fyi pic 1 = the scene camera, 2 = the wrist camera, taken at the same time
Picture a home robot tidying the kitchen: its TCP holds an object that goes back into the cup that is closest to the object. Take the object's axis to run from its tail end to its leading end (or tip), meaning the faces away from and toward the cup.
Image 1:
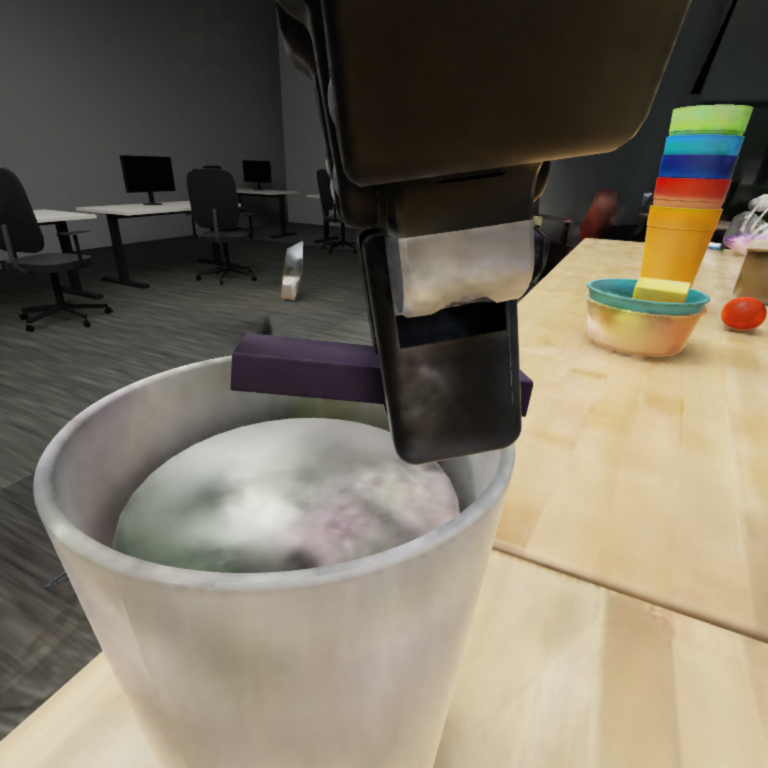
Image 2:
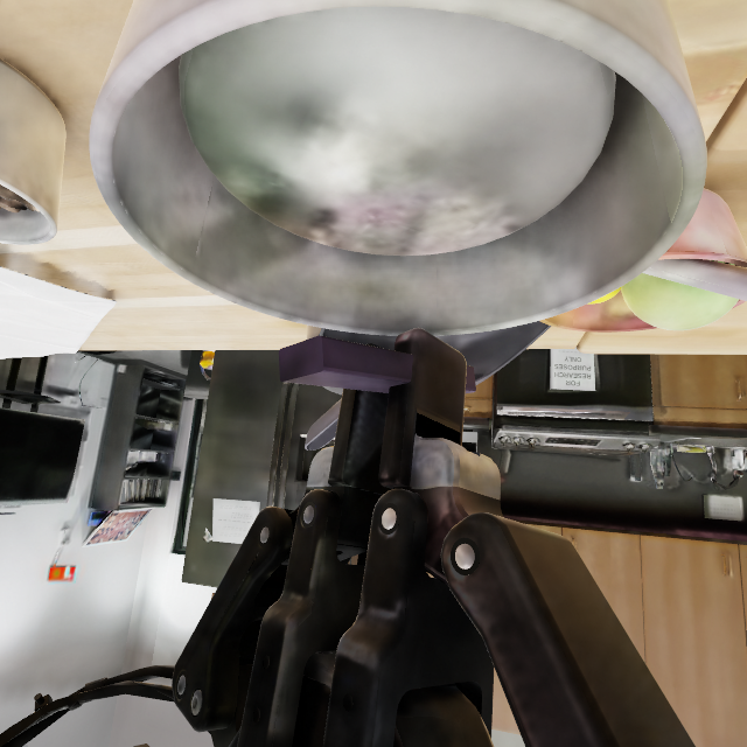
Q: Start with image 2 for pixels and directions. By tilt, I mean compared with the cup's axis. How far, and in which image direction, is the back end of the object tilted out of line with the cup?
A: 7° to the right
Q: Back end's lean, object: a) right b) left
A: a
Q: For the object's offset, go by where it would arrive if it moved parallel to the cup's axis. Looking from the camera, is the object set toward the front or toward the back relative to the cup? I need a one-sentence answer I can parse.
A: It is set toward the back.
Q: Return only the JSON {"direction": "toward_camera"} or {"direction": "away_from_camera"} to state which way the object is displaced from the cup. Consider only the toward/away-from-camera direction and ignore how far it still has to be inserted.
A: {"direction": "away_from_camera"}
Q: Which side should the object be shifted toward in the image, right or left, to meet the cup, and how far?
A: Left, 1.2 mm
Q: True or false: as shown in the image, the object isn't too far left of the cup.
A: True
